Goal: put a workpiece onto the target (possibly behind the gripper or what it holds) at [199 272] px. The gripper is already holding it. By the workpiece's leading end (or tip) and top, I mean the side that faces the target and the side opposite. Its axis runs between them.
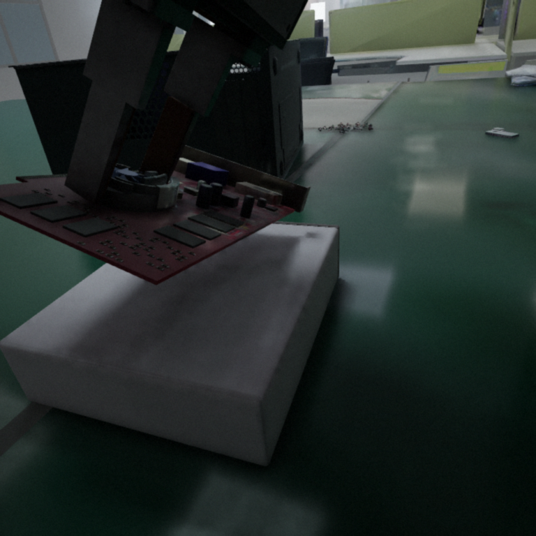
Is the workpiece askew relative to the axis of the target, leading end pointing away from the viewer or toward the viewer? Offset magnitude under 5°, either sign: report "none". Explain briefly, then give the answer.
Leading end at (171,202)
10 mm back along its center line: (174,185)
If it were straight, that would be at (167,185)
The difference has a component of 0.1 px away from the viewer
At about 0.53 px/mm, that's 0.1 / 0.53 = 0.2 mm
Its top leans asin(0.2 / 10) = 1° that way, so its leading end points toward the viewer
Final answer: none
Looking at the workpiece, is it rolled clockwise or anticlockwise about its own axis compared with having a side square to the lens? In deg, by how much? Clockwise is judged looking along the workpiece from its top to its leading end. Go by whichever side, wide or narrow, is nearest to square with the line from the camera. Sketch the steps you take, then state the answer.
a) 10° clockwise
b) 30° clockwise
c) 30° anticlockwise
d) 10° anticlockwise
Across its leading end, its midline runs from (89,171) to (262,237)
Square to the camera, that would run from (62,179) to (267,222)
So it's rolled about 30° clockwise
Final answer: b
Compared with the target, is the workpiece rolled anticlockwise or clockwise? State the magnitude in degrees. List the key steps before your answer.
Across its leading end, its midline runs from (89,171) to (262,237)
Matched to the target, that would run from (88,171) to (263,236)
So it's rolled about 1° clockwise
Final answer: 1° clockwise
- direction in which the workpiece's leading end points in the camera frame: [-0.26, 0.89, 0.38]
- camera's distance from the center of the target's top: 25.3 cm
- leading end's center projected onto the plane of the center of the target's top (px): (187,277)
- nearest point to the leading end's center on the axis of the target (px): (184,198)
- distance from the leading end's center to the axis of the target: 8.4 mm
